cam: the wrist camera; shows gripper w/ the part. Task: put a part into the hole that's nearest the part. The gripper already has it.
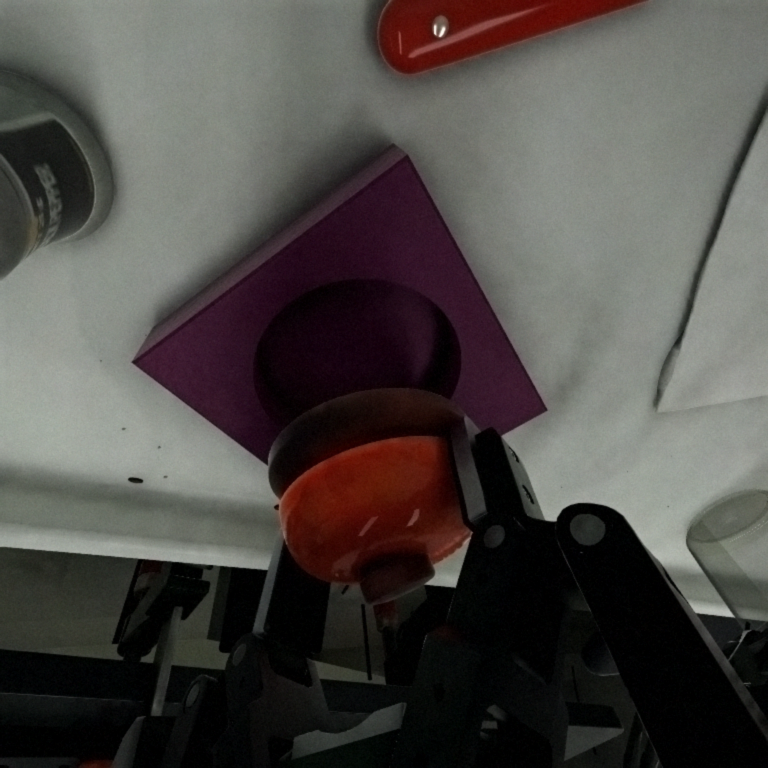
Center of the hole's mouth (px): (360, 377)
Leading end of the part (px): (372, 454)
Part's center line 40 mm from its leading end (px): (396, 569)
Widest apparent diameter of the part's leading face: 205 px
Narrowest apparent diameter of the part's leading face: 110 px
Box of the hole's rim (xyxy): [252, 279, 461, 452]
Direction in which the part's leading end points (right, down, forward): [-0.19, -0.74, 0.65]
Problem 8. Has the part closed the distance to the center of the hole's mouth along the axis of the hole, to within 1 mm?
No
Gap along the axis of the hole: 19.2 mm
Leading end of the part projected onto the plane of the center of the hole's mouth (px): (366, 419)
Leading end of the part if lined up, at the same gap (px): (366, 411)
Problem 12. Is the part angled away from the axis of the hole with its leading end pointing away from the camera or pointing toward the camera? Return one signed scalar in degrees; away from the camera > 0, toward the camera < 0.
-13
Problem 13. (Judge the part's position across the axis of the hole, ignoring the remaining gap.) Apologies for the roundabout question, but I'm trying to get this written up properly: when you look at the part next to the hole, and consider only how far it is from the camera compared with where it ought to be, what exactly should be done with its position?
Move it closer to the camera
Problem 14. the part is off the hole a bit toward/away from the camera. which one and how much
away, 20.4 mm
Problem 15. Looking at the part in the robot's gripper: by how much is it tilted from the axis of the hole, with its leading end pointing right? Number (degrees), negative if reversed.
-1
